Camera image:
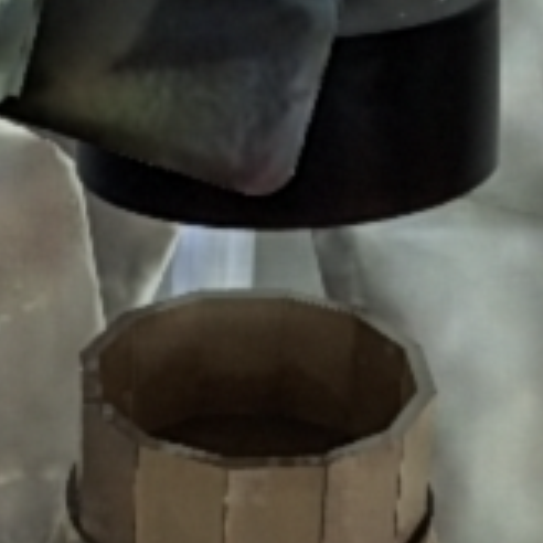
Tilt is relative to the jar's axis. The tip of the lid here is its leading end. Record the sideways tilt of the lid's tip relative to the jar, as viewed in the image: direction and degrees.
Right, 5°
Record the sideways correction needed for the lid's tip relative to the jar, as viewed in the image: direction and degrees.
Left, 5°
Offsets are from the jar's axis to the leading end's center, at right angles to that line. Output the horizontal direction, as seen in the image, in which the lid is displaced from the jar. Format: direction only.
right
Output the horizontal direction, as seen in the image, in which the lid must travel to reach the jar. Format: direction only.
left
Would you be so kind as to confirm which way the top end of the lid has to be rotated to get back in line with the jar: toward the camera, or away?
Toward
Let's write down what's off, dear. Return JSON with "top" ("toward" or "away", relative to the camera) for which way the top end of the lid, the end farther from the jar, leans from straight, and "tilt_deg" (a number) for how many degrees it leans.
{"top": "away", "tilt_deg": 7}
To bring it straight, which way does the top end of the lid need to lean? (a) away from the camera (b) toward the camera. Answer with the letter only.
b
